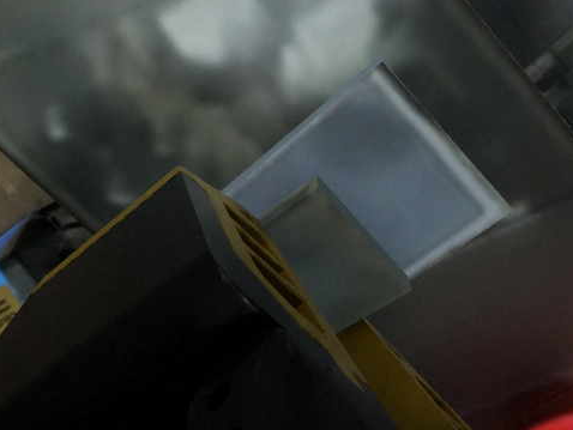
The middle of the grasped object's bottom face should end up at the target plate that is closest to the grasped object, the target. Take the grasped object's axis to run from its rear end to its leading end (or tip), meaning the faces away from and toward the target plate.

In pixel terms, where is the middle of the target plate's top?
(267, 275)

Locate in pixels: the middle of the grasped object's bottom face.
(263, 292)

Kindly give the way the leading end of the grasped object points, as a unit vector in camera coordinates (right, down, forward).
[0.07, -0.47, 0.88]

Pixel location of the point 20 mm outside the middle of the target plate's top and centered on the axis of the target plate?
(265, 330)

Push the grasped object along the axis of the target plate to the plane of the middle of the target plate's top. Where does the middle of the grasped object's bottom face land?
(264, 276)

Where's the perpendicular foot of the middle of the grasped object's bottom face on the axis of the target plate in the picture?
(266, 292)

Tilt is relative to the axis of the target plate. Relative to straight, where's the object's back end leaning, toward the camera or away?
It's leaning away from the camera.

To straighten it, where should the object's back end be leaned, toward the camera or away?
It should be leaned toward the camera.

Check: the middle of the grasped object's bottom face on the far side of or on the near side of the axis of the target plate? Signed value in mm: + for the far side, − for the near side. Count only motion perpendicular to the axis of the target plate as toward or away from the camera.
0

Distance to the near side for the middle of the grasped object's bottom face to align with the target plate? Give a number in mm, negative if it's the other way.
0

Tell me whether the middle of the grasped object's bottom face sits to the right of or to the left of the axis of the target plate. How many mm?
Left, 1 mm

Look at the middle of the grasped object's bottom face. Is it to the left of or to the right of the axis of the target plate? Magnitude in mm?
Left, 1 mm
